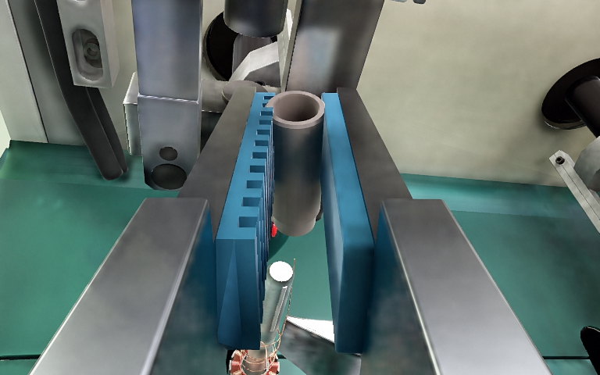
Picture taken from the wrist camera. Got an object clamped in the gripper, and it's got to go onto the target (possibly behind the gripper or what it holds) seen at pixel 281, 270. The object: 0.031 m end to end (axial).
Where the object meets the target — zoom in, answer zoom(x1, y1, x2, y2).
zoom(190, 60, 430, 300)
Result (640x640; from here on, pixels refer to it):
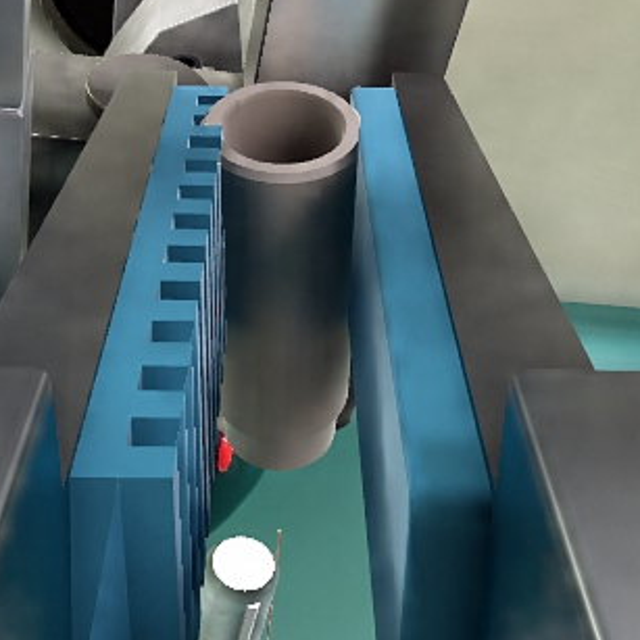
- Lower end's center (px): x=279, y=427
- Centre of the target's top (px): x=243, y=562
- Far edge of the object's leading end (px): x=290, y=386
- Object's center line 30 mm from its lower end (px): x=282, y=131
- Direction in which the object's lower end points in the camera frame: [-0.01, 0.70, 0.71]
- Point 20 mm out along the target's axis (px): x=279, y=429
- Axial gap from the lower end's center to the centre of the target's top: 20.7 mm
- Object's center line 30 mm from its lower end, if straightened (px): x=358, y=137
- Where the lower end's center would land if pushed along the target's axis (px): x=242, y=564
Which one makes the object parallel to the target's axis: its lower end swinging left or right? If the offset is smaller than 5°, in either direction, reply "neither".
Left
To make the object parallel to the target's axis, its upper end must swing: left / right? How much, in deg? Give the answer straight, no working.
Right, 9.5°
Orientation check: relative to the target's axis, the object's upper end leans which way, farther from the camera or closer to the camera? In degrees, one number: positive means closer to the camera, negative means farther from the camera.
1.9
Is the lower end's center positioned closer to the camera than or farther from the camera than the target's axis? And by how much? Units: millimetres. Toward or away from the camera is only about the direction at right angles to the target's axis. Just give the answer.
Closer, 0.3 mm
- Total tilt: 9.7°
